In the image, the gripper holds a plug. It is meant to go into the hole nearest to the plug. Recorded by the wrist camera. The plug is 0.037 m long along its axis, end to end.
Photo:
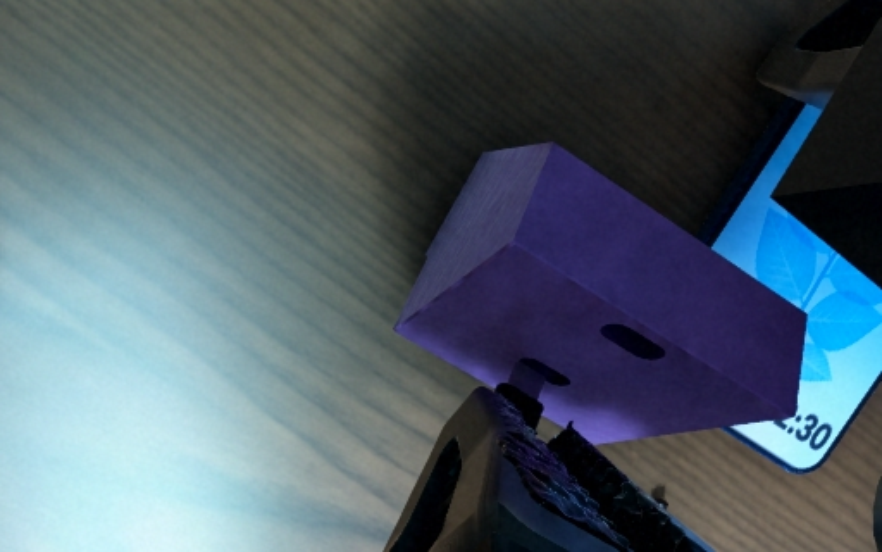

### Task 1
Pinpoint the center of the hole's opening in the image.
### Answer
(544, 372)
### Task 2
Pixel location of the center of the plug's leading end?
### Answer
(530, 370)
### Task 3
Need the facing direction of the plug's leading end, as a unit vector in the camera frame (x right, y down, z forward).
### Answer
[0.40, -0.79, 0.46]
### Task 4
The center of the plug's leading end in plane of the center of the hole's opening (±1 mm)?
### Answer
yes
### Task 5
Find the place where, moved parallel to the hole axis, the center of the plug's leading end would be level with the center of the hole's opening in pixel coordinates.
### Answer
(531, 368)
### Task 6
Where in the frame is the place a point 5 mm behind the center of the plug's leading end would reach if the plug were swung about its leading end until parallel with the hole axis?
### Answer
(524, 389)
